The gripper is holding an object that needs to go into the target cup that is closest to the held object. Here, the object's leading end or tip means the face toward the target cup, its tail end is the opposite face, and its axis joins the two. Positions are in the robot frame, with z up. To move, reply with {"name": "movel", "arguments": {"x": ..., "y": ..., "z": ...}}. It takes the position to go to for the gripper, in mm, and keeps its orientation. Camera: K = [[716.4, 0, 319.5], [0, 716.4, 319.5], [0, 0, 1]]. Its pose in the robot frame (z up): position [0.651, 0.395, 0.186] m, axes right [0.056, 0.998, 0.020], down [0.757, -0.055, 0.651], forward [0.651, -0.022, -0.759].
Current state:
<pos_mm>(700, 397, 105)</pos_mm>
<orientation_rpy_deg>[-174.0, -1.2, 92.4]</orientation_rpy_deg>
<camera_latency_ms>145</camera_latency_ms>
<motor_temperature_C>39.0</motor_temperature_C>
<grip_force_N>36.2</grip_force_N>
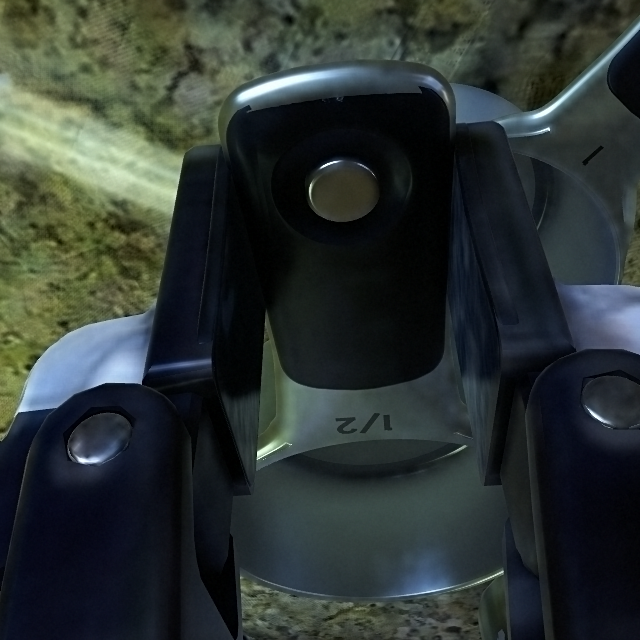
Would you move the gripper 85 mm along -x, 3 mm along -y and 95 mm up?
{"name": "movel", "arguments": {"x": 615, "y": 394, "z": 200}}

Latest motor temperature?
39.0 C
